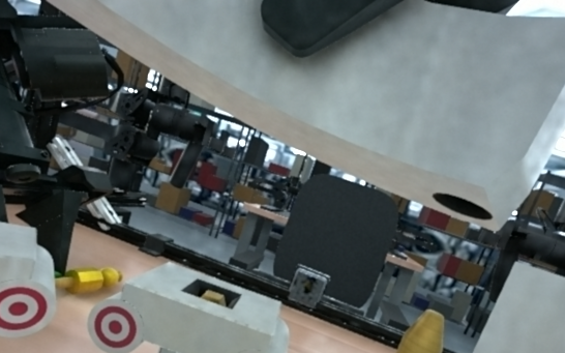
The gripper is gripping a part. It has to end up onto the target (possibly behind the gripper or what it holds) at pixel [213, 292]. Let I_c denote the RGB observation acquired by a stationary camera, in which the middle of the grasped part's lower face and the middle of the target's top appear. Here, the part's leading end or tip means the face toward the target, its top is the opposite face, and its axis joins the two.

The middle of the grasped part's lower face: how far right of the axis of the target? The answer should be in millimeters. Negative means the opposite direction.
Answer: -2
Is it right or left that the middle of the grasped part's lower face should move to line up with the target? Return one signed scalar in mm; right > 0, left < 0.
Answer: +2
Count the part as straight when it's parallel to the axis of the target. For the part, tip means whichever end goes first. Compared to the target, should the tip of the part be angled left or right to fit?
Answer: Right.
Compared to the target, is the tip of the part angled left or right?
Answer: Left.
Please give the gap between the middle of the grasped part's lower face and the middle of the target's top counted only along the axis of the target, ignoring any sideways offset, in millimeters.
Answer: 41
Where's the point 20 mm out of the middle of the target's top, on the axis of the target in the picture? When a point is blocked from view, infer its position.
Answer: (240, 210)
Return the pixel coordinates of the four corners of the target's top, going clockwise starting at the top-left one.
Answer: (121, 280), (167, 260), (283, 301), (276, 335)
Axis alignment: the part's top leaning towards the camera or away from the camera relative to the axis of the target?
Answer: away
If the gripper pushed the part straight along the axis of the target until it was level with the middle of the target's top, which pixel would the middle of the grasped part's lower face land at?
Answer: (205, 291)
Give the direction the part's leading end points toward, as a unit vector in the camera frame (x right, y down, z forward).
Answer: [-0.46, 0.89, 0.07]
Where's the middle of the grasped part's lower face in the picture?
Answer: (262, 110)
